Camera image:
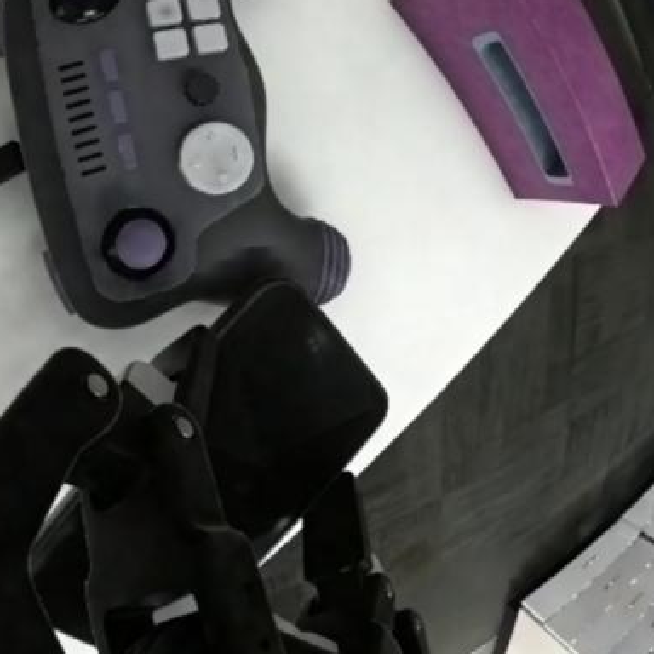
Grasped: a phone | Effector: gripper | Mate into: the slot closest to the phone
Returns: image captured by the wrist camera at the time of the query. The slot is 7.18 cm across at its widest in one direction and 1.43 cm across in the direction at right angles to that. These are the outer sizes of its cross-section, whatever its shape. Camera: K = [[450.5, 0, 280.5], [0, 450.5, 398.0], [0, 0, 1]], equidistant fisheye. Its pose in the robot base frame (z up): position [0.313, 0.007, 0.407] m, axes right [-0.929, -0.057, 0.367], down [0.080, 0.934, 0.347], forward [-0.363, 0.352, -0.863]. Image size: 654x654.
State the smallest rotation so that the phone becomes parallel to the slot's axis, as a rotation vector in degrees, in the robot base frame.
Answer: [-4, 4, 2]

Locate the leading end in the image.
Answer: (340, 338)

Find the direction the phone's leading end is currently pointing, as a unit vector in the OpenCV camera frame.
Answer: [0.66, -0.75, 0.09]

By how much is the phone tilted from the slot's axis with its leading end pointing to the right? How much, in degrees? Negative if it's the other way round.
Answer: -0.7

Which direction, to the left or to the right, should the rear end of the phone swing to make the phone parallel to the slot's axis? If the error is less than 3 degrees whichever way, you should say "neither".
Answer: neither

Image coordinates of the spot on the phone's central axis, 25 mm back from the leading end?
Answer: (290, 396)

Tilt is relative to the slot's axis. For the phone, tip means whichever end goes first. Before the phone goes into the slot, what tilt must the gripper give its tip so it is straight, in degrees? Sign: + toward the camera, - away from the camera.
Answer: +6.1°

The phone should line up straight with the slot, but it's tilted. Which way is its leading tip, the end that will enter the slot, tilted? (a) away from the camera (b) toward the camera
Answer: a

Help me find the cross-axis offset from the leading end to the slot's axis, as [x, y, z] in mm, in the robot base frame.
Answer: [0.9, -0.8, -9.2]

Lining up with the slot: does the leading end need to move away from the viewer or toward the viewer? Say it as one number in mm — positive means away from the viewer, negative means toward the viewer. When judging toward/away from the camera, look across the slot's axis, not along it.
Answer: 7

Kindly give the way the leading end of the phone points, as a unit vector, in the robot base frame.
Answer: [-0.71, -0.70, -0.10]

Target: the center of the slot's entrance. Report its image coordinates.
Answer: (527, 112)

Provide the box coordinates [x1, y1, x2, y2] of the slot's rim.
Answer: [475, 40, 569, 177]

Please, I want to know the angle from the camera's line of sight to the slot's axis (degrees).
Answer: 42.7

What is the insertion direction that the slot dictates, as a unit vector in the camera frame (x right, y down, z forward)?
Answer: [0.67, -0.74, -0.01]

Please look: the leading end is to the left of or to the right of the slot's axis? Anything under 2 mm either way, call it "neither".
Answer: Right

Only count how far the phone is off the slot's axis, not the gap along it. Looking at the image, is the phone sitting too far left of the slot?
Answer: No

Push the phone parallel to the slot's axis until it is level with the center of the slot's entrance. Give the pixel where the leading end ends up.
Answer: (544, 113)

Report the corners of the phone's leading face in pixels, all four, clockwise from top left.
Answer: (279, 273), (293, 274), (392, 396), (376, 390)
